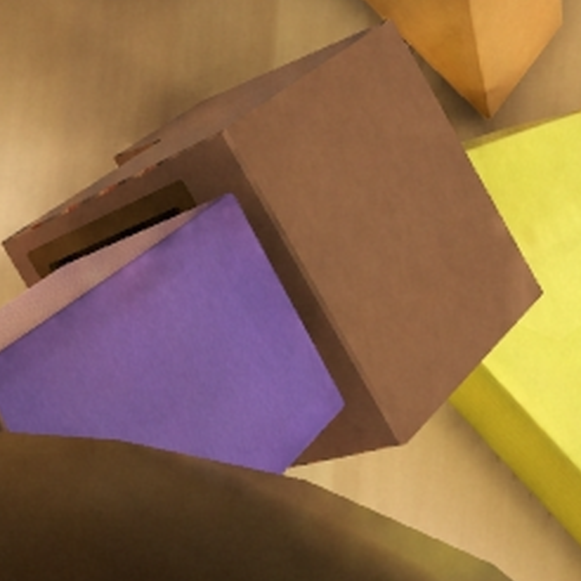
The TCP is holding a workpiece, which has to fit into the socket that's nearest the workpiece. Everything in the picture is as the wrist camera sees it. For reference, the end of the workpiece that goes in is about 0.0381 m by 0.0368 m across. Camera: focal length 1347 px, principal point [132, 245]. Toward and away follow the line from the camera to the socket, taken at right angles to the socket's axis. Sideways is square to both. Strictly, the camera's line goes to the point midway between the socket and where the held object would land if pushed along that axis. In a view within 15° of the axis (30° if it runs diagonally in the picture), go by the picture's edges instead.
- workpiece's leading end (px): [199, 331]
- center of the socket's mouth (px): [161, 327]
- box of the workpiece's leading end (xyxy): [64, 188, 348, 455]
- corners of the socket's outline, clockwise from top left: [47, 265], [177, 205], [288, 396], [147, 434]
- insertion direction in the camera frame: [0.62, -0.44, 0.65]
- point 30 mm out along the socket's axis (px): [50, 415]
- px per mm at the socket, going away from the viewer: 3.6
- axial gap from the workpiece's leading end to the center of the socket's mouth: 14.8 mm
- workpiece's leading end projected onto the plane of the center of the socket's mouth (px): [252, 287]
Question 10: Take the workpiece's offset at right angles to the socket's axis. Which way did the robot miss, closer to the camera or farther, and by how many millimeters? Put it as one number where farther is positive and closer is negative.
-24.6 mm
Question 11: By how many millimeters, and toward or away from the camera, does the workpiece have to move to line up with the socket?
24.6 mm away from the camera.
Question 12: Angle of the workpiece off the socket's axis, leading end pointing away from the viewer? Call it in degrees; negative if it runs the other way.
7
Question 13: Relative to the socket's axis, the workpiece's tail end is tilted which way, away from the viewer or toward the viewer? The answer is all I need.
toward
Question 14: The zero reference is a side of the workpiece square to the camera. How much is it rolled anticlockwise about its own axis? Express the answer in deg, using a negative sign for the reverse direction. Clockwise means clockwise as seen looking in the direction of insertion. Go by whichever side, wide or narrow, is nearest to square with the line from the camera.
-15
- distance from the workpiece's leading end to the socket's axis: 25.0 mm
